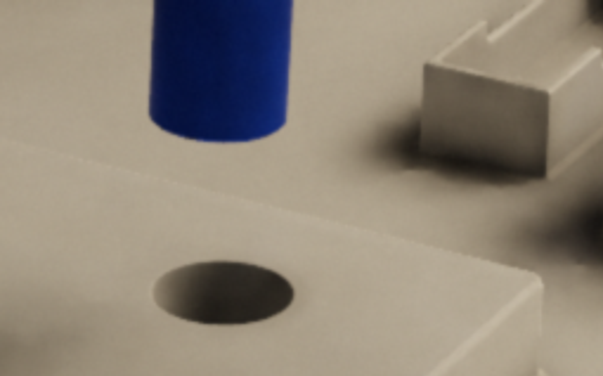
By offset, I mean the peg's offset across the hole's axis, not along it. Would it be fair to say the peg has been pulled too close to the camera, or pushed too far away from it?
pulled
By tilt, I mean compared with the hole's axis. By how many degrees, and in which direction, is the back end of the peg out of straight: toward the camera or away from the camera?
4°, away from the camera
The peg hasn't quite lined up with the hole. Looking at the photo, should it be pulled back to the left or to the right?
It should be pulled back to the right.
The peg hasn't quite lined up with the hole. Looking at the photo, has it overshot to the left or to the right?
It has overshot to the left.
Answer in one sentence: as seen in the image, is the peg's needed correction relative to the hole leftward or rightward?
Its needed correction is rightward.
